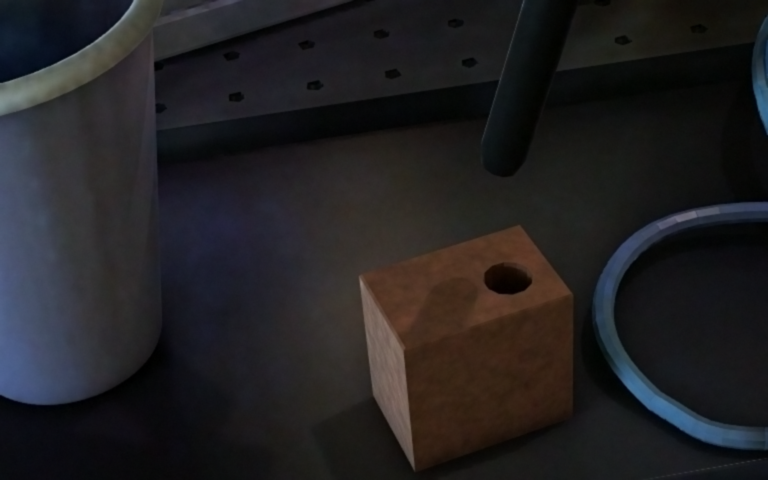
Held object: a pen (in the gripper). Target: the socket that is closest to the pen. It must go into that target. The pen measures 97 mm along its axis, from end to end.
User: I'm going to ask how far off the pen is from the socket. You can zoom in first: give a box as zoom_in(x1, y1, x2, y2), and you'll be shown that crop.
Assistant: zoom_in(270, 0, 610, 340)
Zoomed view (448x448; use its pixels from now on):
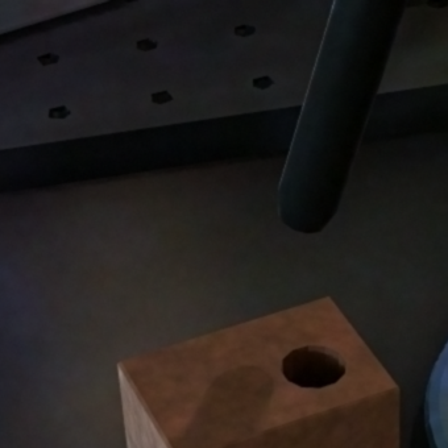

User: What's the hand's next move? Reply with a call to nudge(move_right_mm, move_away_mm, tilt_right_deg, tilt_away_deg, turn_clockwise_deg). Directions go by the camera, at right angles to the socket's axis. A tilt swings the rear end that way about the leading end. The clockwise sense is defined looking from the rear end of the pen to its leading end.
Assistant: nudge(1.0, -4.6, -15, 5, 0)

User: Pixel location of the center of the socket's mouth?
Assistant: (313, 366)

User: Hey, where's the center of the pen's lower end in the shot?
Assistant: (303, 215)

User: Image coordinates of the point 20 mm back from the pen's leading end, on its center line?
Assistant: (331, 126)

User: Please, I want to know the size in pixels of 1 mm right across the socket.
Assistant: 5.6

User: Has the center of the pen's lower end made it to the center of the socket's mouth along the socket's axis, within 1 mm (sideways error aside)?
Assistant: no

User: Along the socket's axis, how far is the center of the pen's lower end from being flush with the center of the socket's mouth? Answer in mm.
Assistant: 30.2 mm

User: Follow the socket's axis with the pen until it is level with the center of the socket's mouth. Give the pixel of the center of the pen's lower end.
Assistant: (307, 350)
